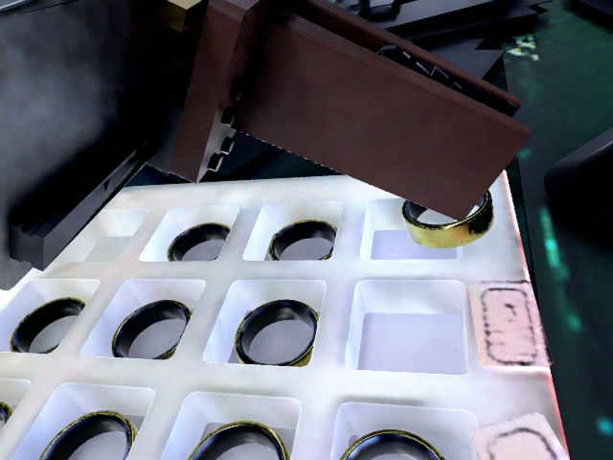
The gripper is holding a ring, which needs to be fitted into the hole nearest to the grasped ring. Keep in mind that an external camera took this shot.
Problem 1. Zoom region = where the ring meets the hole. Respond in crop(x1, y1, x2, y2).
crop(293, 50, 613, 370)
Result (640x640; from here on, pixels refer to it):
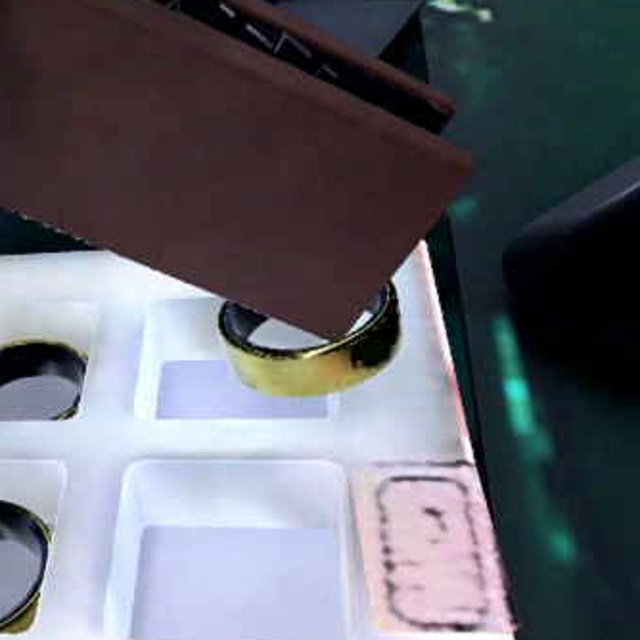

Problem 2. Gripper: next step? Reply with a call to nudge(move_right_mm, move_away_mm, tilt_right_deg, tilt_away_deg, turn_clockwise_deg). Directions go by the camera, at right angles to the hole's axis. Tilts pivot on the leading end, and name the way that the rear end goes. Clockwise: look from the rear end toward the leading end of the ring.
nudge(-10.6, 4.7, 9, -4, 0)

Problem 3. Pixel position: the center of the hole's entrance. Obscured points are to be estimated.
(235, 353)

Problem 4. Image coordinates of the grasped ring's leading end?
(312, 346)

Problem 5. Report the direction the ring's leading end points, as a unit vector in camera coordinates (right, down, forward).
[0.32, 0.79, 0.53]

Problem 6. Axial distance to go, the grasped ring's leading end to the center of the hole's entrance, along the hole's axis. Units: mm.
4.8 mm
